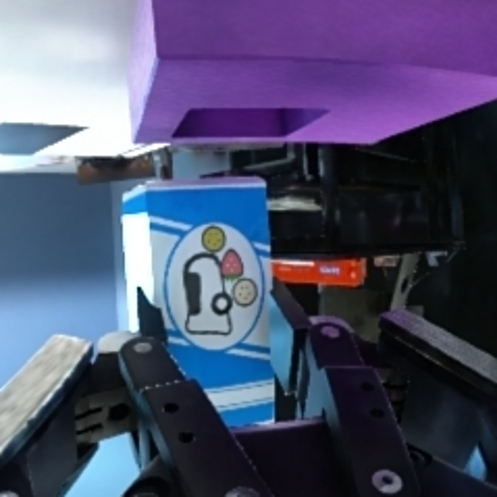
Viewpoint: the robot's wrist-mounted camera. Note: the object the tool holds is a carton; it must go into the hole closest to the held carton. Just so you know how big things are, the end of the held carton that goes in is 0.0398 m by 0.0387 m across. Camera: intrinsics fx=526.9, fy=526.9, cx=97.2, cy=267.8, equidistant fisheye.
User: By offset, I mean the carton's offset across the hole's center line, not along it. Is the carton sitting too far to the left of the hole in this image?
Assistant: Yes
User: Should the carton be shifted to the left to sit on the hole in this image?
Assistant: No
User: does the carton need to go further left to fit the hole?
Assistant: no
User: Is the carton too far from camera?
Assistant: Yes
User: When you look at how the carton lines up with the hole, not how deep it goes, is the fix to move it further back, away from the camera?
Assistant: No
